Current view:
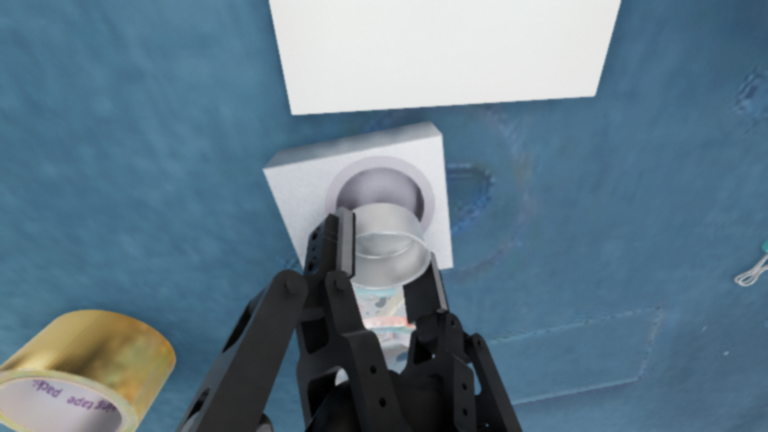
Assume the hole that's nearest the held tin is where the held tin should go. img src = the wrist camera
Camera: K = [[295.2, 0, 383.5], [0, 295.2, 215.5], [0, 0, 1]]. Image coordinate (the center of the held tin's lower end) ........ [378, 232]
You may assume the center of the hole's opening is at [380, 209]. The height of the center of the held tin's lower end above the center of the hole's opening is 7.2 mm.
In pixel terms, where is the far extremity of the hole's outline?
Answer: [383, 245]
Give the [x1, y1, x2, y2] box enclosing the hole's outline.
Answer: [335, 167, 424, 245]
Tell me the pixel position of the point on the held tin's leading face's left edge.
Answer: [336, 235]
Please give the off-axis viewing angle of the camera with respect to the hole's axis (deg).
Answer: 27.6°
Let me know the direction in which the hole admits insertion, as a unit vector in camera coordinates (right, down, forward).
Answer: [-0.05, -0.48, 0.87]
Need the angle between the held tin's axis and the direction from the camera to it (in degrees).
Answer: 49.7°
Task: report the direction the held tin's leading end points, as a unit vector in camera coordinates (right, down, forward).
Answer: [-0.08, -0.72, 0.69]
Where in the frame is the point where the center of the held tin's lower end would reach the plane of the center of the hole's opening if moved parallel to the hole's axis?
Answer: [378, 225]
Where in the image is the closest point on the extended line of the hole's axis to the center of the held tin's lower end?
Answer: [380, 215]
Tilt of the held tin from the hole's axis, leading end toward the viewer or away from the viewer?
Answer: toward
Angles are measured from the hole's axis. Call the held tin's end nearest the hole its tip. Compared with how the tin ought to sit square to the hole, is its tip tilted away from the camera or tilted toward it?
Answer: Toward it
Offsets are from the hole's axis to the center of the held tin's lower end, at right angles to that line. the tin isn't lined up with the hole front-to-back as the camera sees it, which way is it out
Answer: back, away from the camera
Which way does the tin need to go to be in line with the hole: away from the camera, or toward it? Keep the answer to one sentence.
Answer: It needs to go toward the camera.
